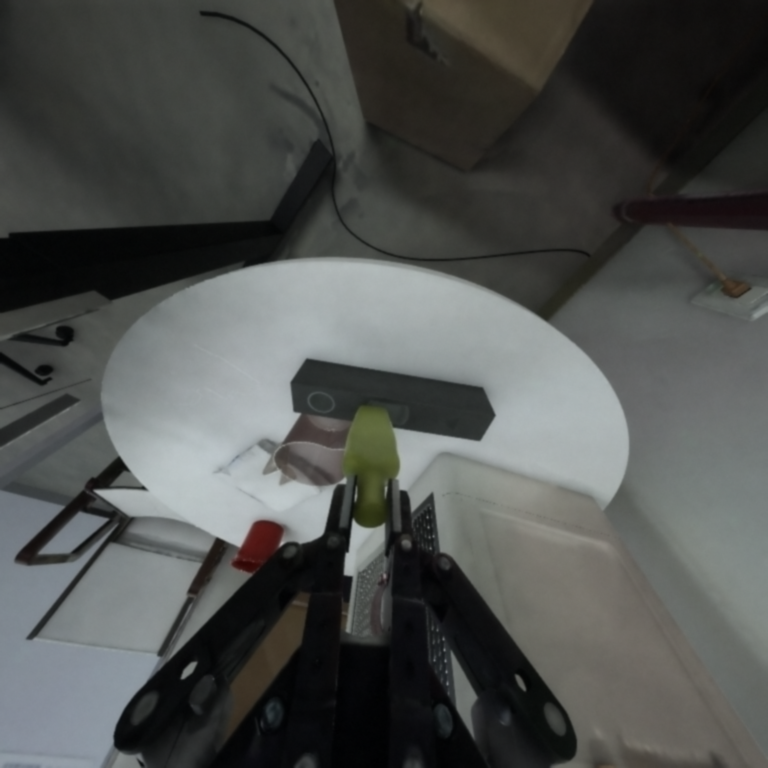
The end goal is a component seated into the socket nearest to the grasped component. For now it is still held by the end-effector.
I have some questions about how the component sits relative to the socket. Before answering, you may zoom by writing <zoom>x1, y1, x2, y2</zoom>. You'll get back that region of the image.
<zoom>220, 340, 490, 610</zoom>
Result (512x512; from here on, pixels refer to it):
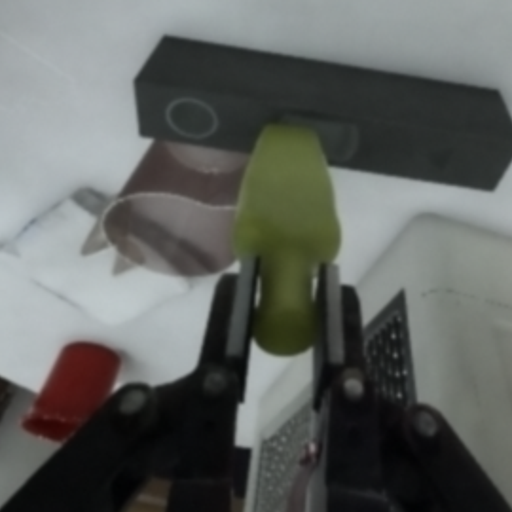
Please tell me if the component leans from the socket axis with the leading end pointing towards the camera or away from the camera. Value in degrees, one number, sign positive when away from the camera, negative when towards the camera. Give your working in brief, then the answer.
Leading end at (288, 143)
50 mm back along its center line: (287, 197)
If it were straight, that would be at (276, 218)
The difference has a component of 18.4 px towards the camera
At about 1.38 px/mm, that's 18.4 / 1.38 = 13.3 mm
Its tail end leans asin(13.3 / 50) = 15° that way, so its leading end points away from the camera
So: 15
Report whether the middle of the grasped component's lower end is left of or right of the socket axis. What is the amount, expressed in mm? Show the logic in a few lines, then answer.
Leading end at (288, 143), socket at (316, 138)
Gap along the axis ≈ 5.9 mm
Pushed straight in, it lands at (289, 136)
Its miss has a component of 27.5 px left
Scale that way ≈ 1.75 px/mm
Offset = 27.5 / 1.75 = 15.7 mm
So: left, 15.7 mm
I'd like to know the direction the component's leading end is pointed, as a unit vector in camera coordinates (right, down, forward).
[-0.04, -0.36, 0.93]
